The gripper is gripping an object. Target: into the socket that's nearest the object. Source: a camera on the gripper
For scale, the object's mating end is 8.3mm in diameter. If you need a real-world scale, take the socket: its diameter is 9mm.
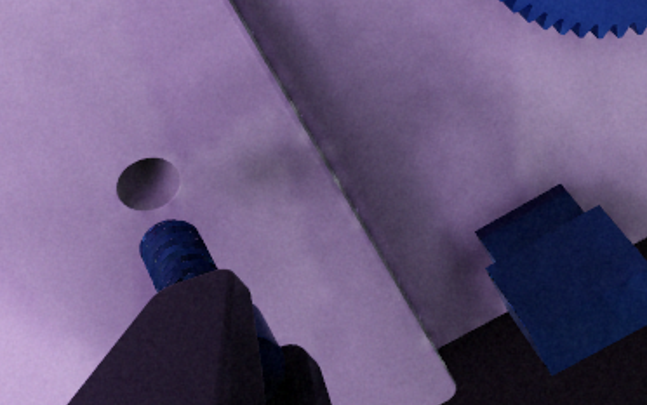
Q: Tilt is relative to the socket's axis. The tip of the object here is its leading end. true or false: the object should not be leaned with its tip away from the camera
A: true

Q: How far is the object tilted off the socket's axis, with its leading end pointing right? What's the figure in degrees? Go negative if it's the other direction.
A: -3.8
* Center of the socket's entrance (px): [148, 185]
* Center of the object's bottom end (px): [169, 243]
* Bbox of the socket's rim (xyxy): [117, 158, 179, 211]
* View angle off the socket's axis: 37.5°
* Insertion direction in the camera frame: [-0.20, -0.60, 0.77]
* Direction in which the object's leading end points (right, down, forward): [-0.25, -0.52, 0.82]
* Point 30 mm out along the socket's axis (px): [198, 327]

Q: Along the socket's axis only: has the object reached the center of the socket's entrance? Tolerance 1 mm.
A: No
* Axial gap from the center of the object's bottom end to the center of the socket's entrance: 13 mm
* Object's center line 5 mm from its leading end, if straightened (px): [177, 267]
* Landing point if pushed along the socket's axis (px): [149, 185]
